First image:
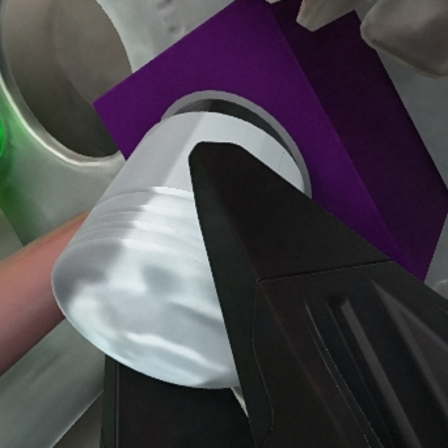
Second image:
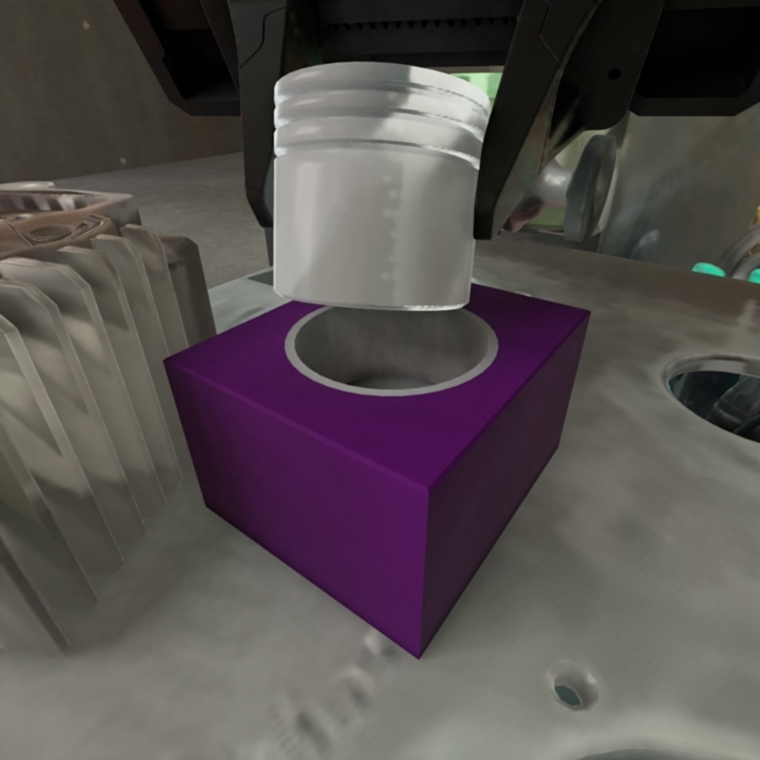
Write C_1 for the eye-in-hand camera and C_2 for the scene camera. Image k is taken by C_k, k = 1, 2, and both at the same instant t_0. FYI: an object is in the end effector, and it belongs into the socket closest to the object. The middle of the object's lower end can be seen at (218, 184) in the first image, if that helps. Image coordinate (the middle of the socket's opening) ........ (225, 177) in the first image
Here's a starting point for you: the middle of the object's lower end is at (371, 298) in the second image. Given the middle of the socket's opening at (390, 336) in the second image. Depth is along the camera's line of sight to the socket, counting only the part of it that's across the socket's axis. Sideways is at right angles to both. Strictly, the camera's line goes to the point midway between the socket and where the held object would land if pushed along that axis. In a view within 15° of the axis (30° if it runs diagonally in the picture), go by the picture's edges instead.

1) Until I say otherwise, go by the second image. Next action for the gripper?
Tilt the object's tail end 4.2° left and 17.9° closer to the camera, pivoting on its leading end. Move the object 4.5 mm right and 1.9 mm closer to the camera. Then guide it straight in.
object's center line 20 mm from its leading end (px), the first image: (193, 240)
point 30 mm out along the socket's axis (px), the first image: (158, 234)
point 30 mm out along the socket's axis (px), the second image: (390, 207)
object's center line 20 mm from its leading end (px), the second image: (376, 208)
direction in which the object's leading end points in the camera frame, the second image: [-0.06, 0.97, 0.25]
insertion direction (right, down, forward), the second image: [0.01, 0.84, 0.54]
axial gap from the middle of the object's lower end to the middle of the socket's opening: 9.0 mm
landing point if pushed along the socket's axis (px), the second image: (372, 333)
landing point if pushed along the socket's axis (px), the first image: (235, 169)

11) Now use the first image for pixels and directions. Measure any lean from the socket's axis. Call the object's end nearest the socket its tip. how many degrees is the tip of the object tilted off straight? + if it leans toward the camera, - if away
-3.1°

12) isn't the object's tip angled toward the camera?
no

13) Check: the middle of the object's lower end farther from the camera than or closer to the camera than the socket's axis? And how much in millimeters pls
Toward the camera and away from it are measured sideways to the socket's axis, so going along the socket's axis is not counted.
4.8 mm closer
